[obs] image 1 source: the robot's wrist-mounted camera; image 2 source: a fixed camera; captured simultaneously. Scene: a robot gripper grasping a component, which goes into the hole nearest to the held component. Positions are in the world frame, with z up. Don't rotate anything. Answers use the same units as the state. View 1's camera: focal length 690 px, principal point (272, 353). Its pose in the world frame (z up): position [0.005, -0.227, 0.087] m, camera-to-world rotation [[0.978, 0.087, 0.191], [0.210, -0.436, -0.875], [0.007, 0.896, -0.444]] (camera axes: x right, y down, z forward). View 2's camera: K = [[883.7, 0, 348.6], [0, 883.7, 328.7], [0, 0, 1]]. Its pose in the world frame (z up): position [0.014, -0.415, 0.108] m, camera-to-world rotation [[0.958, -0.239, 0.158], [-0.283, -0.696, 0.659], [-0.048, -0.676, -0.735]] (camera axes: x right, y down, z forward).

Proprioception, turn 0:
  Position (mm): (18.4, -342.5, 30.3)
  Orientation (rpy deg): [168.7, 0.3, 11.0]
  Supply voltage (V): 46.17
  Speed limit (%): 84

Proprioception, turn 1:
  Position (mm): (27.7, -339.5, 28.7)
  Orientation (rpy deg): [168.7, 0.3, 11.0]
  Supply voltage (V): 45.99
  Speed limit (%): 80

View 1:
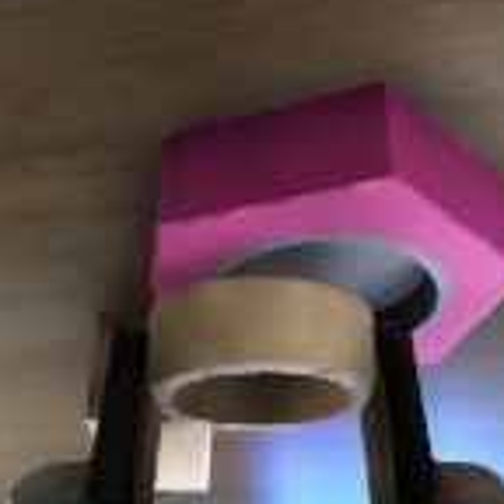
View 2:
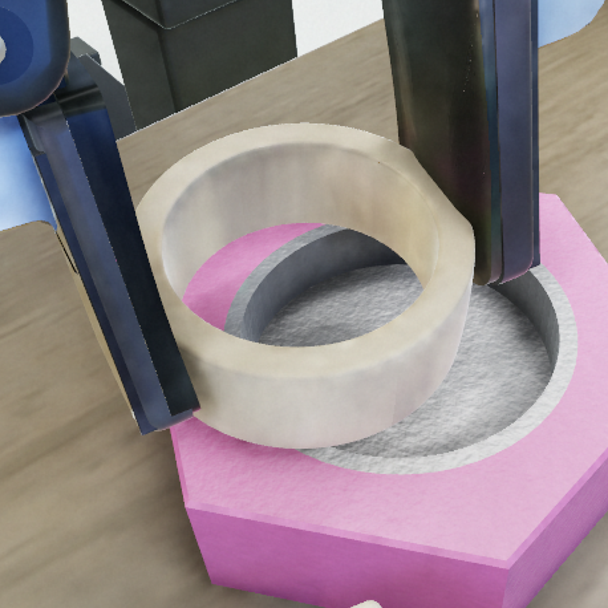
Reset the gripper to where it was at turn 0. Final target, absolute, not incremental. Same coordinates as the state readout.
(18.4, -342.5, 30.3)

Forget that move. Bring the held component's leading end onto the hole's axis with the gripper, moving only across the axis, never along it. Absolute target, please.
(40.2, -340.5, 28.7)

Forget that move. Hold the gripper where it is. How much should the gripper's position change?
(0.0, 0.0, 0.0)
